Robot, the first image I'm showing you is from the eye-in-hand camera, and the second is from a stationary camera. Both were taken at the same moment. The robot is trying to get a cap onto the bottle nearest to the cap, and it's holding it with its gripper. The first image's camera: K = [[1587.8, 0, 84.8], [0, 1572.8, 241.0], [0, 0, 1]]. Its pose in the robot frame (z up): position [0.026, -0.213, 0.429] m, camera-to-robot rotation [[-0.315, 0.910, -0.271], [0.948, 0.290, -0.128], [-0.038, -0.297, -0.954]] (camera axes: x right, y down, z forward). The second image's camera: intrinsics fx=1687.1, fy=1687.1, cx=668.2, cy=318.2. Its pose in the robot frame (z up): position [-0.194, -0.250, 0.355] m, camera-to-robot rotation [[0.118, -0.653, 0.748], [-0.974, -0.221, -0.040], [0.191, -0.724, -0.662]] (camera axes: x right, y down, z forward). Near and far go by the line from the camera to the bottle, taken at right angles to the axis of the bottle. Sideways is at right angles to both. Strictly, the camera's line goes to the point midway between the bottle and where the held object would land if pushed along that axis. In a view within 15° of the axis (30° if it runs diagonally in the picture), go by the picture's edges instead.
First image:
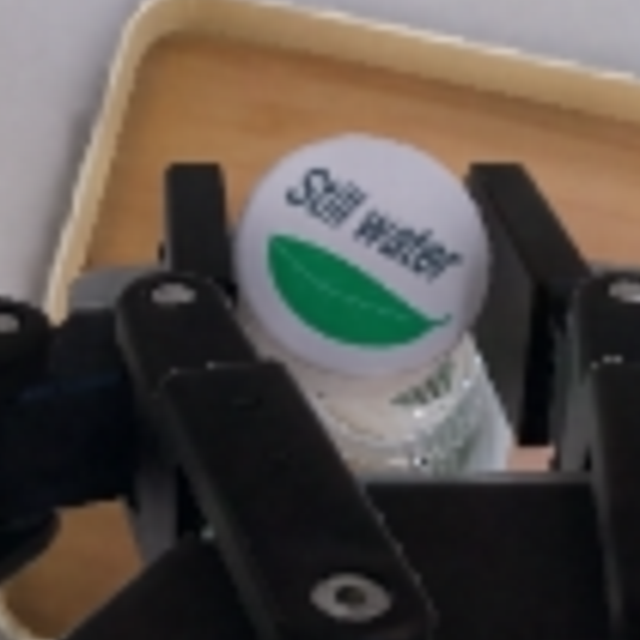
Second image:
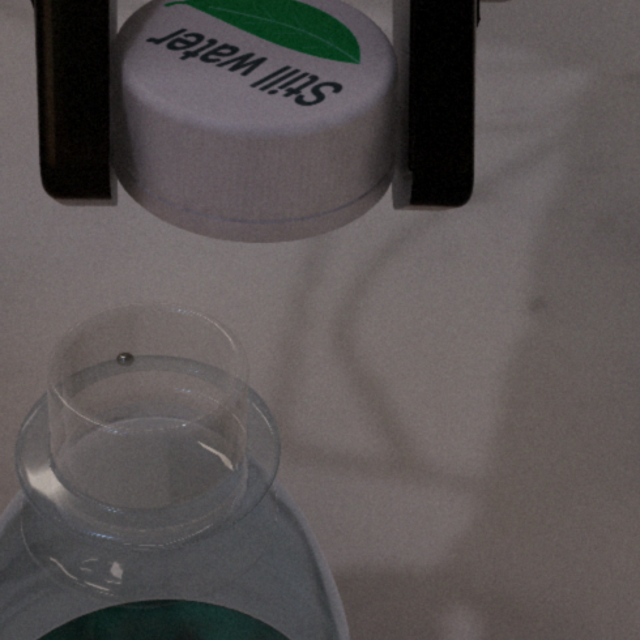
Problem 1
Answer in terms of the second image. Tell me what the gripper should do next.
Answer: Shift the cap 13 mm left and 1 mm to the near side. Then push it straight on.
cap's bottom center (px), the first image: (345, 283)
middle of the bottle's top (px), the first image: (402, 336)
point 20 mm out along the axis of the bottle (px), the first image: (423, 302)
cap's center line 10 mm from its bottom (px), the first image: (356, 264)
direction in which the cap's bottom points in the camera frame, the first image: [0.02, 0.27, 0.96]
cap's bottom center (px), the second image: (256, 157)
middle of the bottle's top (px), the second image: (149, 364)
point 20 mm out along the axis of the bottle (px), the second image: (147, 249)
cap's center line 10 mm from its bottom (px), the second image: (257, 87)
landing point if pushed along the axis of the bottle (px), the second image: (248, 359)
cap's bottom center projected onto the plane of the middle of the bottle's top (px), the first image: (319, 343)
